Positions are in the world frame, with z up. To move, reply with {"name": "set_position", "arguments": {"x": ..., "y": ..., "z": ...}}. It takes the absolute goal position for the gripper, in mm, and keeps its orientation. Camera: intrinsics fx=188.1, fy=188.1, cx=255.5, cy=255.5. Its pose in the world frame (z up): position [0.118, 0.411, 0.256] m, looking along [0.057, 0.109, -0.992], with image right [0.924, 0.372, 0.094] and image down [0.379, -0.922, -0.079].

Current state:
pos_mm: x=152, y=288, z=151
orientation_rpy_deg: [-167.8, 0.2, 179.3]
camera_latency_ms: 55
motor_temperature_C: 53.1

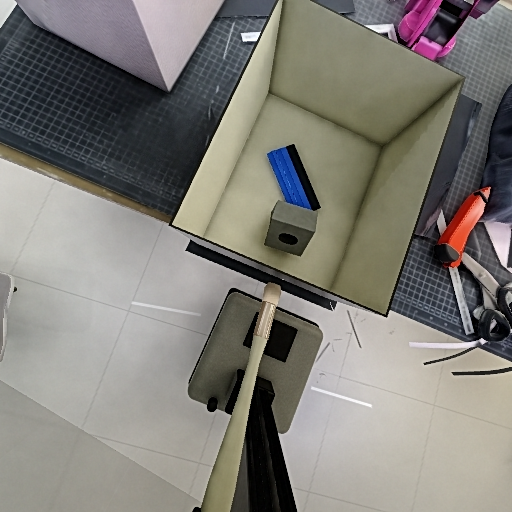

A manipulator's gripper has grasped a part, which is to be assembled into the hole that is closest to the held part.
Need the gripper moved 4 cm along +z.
{"name": "set_position", "arguments": {"x": 152, "y": 288, "z": 191}}
